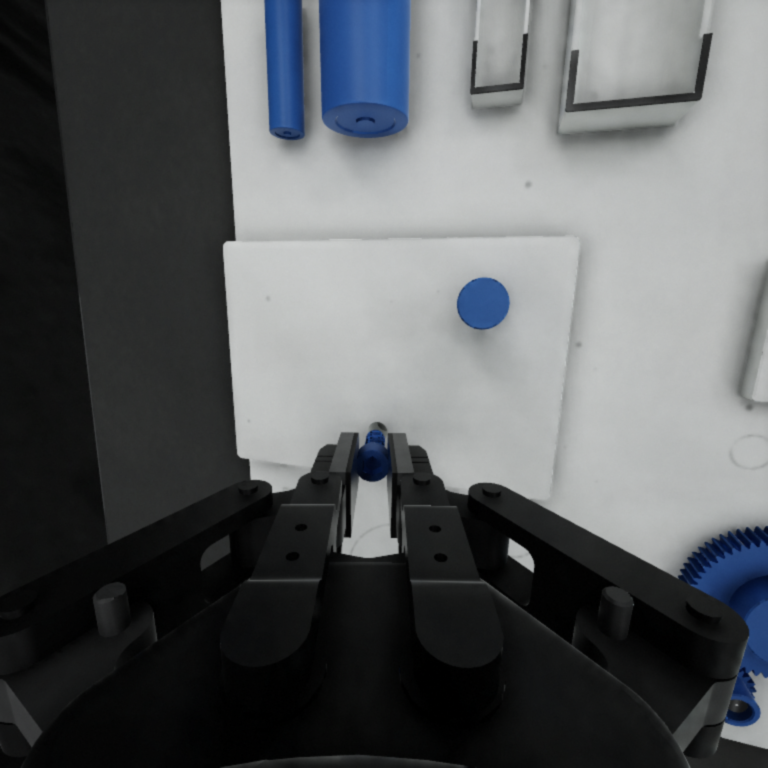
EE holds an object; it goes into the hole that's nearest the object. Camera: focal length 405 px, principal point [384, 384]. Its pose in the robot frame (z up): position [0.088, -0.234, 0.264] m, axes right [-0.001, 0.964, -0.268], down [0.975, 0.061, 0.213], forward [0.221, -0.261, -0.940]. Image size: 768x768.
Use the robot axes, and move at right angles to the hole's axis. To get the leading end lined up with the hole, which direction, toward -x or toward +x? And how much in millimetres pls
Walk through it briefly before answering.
Move to the right ≈ -1.7 mm, along [0.00, 1.00, 0.00]
Move toward the bottom of the picture ≈ 0.1 mm, along [1.00, 0.00, 0.00]
x: -1.7 × 0.0 + 0.1 × 1.0 = 0.1 mm
Answer: +x, 0.1 mm
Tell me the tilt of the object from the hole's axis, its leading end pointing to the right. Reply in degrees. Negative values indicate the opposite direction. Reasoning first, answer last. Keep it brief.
Leading end at [375, 438]
20 mm back along its center line: [373, 457]
If it were straight, that would be at [360, 456]
The difference has a component of 12.2 px to the right
At about 2.49 px/mm, that's 12.2 / 2.49 = 4.9 mm
Its tail end leans asin(4.9 / 20) = 14° that way, so its leading end points to the left
Answer: -14
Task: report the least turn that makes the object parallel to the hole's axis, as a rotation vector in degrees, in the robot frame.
[14, 0, 0]
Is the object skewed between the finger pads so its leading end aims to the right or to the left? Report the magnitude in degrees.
right, 2°
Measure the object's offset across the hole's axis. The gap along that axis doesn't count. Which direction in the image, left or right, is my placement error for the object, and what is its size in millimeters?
Right, 1.7 mm
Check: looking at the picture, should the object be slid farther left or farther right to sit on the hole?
Farther left
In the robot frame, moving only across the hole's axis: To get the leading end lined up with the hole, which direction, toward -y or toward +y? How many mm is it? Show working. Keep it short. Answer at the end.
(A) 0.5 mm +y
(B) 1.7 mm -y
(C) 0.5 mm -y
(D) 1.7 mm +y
Move to the right ≈ -1.7 mm, along [0.00, 1.00, 0.00]
Move toward the bottom of the picture ≈ 0.1 mm, along [1.00, 0.00, 0.00]
y: -1.7 × 1.0 + 0.1 × 0.0 = -1.7 mm
Answer: B
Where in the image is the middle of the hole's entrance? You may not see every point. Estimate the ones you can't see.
[377, 431]
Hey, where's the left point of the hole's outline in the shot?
[368, 430]
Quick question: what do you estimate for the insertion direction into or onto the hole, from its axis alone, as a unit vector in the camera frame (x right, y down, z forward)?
[0.27, -0.21, 0.94]
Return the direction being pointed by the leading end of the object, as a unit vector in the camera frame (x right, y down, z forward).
[0.02, -0.23, 0.97]
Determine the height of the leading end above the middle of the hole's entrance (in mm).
8.9 mm
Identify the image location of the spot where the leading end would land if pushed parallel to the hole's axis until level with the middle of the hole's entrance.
[381, 431]
